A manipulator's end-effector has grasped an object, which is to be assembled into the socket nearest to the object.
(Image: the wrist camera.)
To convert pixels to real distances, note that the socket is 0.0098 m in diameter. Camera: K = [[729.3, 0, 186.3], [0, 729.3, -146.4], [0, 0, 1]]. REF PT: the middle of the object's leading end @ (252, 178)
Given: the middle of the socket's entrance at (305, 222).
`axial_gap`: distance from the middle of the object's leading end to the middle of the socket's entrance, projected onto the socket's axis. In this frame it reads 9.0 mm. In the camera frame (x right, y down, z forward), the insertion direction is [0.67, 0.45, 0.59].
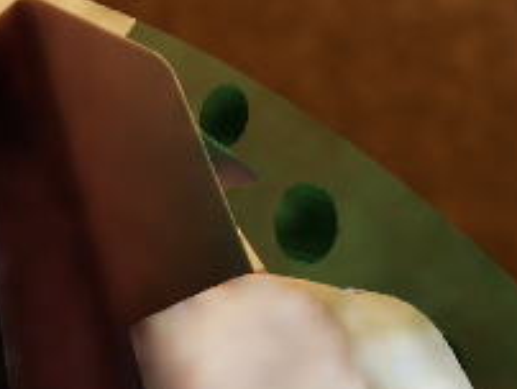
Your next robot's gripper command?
Tilt the object's back end 7.4 degrees away from the viewer, pivoting on its leading end. Move the object 3.3 mm toward the bottom of the picture and 2.7 mm toward the viewer. Then push it straight in.
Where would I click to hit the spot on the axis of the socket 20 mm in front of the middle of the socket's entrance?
(204, 194)
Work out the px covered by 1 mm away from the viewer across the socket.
6.5
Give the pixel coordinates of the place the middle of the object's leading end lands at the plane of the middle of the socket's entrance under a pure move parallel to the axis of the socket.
(293, 190)
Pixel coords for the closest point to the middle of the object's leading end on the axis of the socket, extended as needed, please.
(263, 211)
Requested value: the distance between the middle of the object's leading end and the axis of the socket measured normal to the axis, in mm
4.3
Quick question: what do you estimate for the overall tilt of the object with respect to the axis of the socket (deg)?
7.4
